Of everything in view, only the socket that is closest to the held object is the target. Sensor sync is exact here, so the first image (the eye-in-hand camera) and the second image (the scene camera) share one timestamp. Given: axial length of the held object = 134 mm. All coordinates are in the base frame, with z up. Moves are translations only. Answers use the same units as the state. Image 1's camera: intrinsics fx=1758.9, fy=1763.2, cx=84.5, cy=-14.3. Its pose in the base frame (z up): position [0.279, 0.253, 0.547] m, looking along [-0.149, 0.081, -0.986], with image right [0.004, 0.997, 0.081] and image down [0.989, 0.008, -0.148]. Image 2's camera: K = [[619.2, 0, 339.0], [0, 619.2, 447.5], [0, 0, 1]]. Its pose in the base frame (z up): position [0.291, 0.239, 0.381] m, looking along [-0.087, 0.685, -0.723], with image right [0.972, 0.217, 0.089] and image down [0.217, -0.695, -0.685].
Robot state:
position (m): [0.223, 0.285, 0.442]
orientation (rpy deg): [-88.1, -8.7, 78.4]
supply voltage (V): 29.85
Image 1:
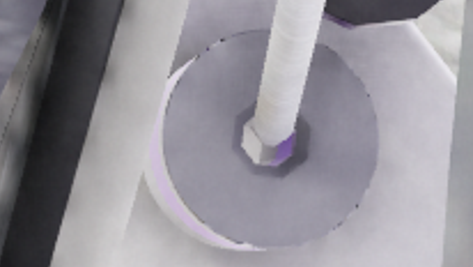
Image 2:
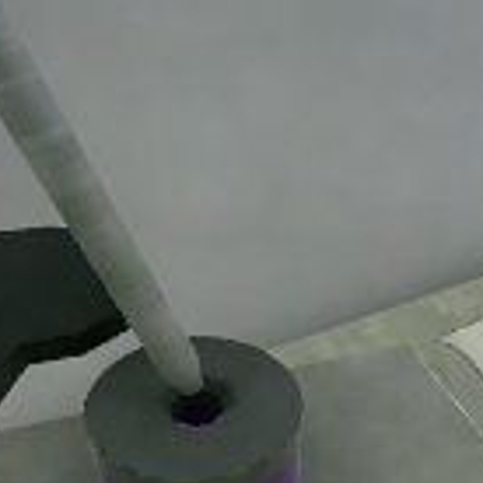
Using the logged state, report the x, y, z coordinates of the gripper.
[0.223, 0.285, 0.442]
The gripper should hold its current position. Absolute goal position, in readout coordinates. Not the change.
[0.223, 0.285, 0.442]
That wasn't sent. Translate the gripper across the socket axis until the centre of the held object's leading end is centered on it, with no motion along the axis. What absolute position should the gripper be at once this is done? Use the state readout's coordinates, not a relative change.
[0.223, 0.286, 0.442]
